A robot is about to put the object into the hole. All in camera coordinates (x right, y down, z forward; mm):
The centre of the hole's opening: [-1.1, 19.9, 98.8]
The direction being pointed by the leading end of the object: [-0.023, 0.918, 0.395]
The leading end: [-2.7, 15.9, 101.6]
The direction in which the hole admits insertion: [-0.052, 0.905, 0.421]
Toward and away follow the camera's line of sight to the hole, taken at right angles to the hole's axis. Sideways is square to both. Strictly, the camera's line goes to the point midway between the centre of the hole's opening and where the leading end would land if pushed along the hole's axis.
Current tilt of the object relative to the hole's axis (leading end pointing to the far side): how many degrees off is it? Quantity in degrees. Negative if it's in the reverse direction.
-2
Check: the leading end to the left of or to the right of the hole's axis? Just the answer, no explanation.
left
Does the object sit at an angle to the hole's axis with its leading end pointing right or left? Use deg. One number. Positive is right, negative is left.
2
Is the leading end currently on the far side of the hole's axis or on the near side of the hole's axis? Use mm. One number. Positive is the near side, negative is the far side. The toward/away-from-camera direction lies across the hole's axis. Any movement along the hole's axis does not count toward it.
-4.3
